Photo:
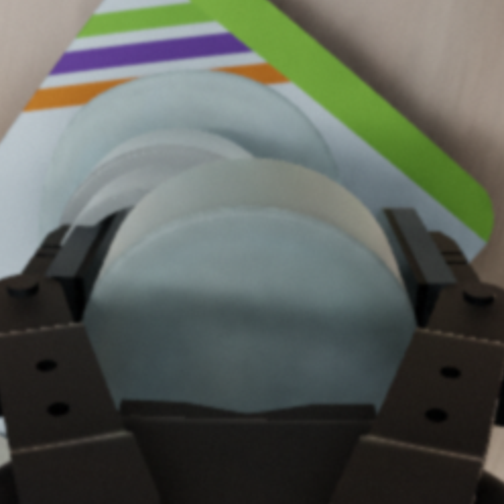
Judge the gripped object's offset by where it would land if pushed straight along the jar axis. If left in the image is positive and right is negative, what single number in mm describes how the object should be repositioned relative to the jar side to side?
+15.9 mm

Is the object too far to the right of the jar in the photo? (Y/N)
Y

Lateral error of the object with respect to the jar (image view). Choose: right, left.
Right

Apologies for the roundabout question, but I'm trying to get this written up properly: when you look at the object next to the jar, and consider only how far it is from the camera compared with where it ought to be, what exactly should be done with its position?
Move it farther from the camera

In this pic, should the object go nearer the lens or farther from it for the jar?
Farther

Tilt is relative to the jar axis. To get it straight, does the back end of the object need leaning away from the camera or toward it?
Toward the camera
